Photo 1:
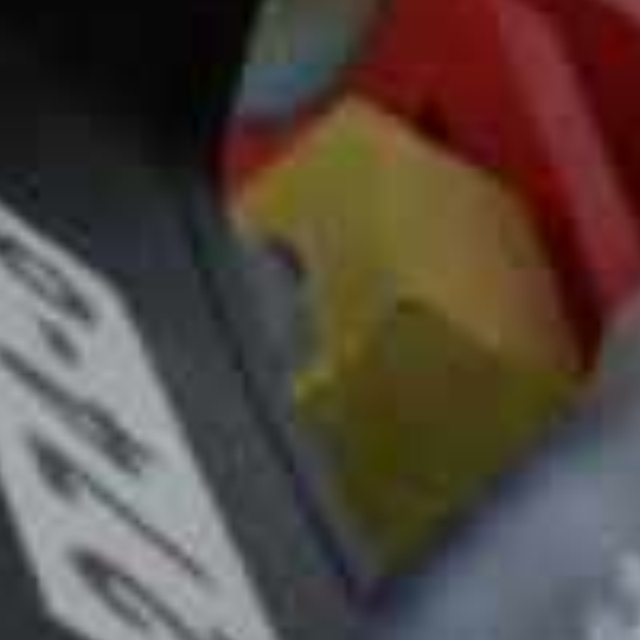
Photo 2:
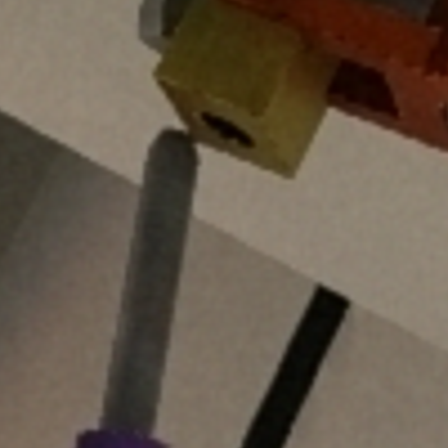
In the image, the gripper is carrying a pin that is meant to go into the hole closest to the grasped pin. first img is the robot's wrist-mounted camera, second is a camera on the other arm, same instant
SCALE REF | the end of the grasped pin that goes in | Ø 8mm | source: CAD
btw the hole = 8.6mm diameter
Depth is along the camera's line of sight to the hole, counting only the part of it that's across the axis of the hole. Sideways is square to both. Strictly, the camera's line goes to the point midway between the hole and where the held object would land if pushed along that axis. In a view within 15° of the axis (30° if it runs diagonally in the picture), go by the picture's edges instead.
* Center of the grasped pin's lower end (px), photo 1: (288, 356)
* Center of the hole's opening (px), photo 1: (245, 311)
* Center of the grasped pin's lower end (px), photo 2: (177, 132)
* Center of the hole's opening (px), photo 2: (225, 129)
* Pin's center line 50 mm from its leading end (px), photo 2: (127, 425)
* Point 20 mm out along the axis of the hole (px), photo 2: (171, 235)
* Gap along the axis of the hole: 2.1 mm
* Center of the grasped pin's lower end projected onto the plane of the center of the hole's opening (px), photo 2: (183, 122)
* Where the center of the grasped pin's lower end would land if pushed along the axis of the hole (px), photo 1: (314, 370)

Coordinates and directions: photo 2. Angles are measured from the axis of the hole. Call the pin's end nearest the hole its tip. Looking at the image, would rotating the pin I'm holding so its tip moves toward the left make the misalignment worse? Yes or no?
Yes

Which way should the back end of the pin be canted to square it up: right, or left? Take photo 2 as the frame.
It should be canted left.

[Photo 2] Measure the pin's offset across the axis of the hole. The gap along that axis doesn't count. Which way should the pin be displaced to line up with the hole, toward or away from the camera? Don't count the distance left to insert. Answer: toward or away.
toward

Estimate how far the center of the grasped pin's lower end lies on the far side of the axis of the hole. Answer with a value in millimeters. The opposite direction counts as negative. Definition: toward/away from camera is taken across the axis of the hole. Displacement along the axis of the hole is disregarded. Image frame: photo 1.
-9.0

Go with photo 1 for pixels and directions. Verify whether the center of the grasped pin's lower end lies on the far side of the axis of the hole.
No
